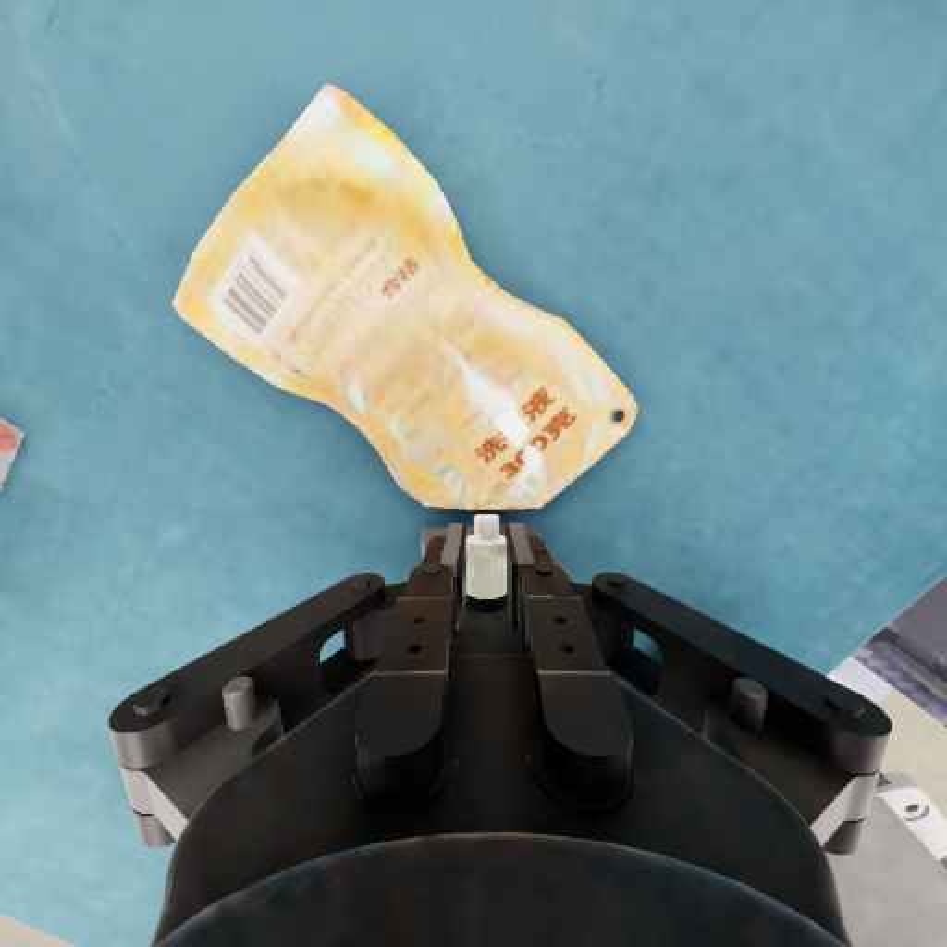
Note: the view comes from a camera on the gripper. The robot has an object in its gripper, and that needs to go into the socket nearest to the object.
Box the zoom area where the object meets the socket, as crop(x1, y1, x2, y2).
crop(390, 440, 580, 630)
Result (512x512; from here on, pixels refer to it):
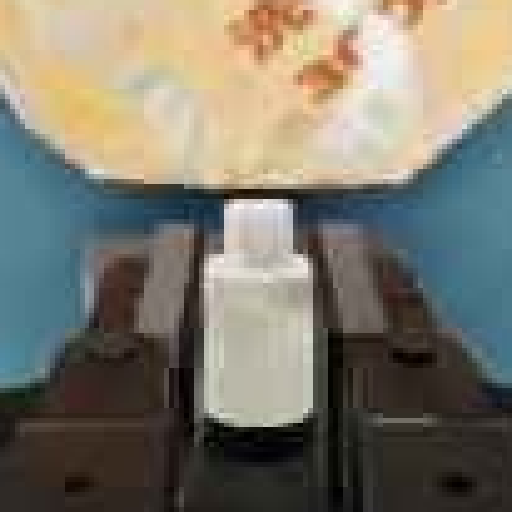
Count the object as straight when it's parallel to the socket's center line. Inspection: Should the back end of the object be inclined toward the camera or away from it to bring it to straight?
The back end should be inclined 13.2° toward the camera.
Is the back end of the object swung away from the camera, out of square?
Yes
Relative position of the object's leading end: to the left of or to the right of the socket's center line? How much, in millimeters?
right, 0.5 mm
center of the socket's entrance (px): [253, 424]
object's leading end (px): [257, 409]
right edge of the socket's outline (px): [322, 427]
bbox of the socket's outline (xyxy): [185, 387, 321, 466]
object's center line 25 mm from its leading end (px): [259, 226]
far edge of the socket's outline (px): [254, 387]
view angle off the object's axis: 70.6°
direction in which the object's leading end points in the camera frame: [-0.01, 1.00, 0.06]
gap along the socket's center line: 3.7 mm
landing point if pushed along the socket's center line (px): [256, 433]
